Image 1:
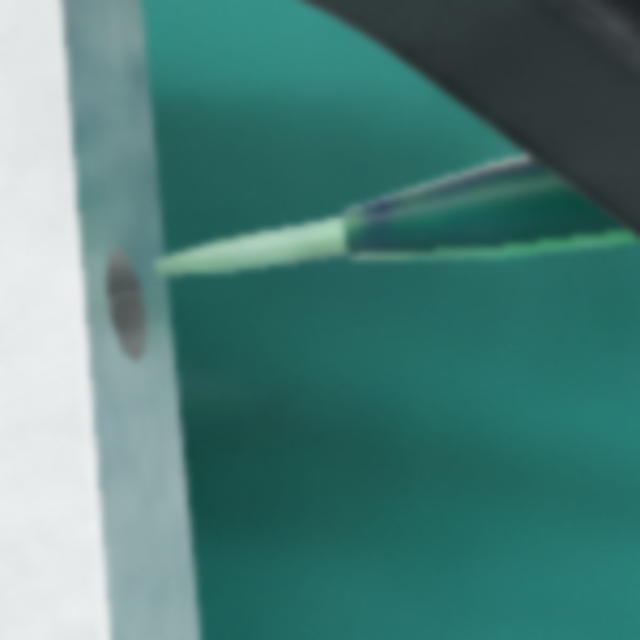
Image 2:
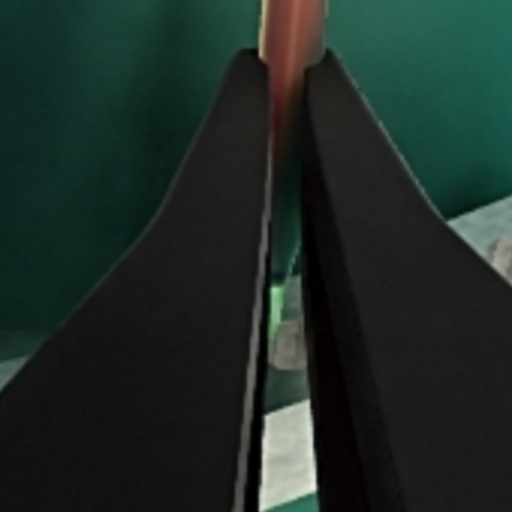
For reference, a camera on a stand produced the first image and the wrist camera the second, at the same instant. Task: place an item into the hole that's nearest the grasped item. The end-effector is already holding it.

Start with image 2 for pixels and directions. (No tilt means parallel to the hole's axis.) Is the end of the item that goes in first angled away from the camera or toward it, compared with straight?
toward
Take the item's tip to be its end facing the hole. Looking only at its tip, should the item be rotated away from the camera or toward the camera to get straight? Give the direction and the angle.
Away from the camera, 2°
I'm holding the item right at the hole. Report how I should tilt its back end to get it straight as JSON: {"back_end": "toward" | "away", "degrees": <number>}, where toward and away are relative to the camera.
{"back_end": "toward", "degrees": 2}
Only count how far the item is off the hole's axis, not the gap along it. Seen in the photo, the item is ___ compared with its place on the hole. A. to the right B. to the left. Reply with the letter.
B
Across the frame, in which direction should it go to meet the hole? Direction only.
right
